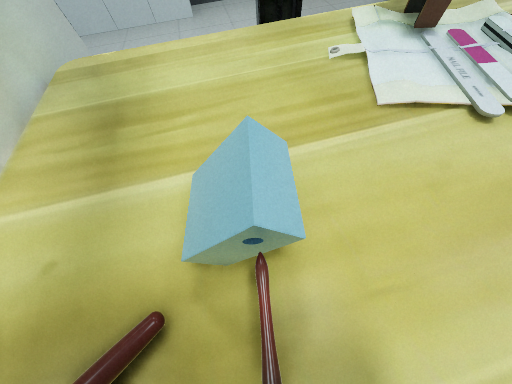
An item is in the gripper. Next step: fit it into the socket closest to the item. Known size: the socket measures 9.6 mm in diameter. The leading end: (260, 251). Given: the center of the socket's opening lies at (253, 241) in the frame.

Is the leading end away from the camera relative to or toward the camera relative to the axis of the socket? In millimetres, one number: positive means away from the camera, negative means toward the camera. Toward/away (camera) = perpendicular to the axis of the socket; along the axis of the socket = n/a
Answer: 1
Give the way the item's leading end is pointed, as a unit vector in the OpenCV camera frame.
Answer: [-0.08, -0.86, 0.50]
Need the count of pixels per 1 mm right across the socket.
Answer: 2.2
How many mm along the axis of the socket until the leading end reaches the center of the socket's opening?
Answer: 4 mm
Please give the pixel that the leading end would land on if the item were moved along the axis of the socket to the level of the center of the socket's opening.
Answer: (259, 241)
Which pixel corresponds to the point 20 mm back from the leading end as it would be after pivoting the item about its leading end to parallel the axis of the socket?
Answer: (263, 303)
